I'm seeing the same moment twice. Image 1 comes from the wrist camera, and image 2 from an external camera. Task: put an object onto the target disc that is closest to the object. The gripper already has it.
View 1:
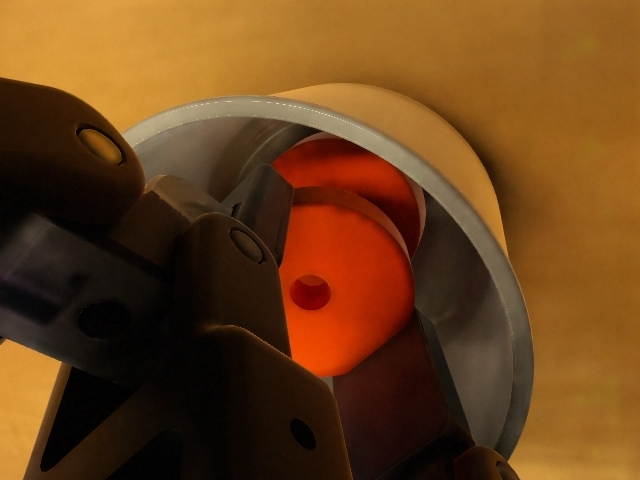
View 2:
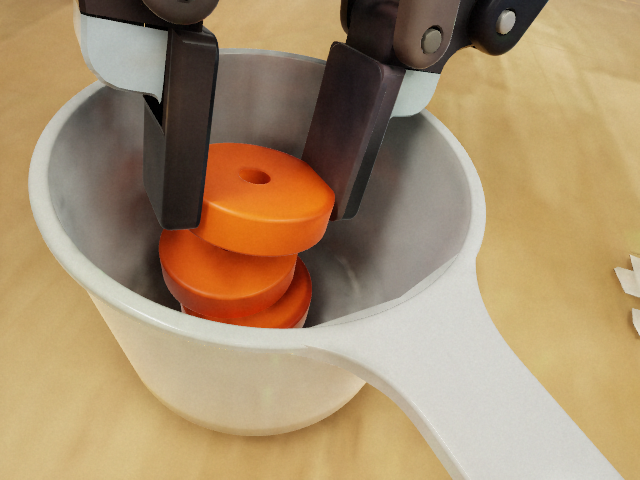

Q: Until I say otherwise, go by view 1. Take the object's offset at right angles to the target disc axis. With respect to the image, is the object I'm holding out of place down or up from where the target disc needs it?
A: down
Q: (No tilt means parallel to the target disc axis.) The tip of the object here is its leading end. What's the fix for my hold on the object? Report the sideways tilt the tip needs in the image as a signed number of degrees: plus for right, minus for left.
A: 16°
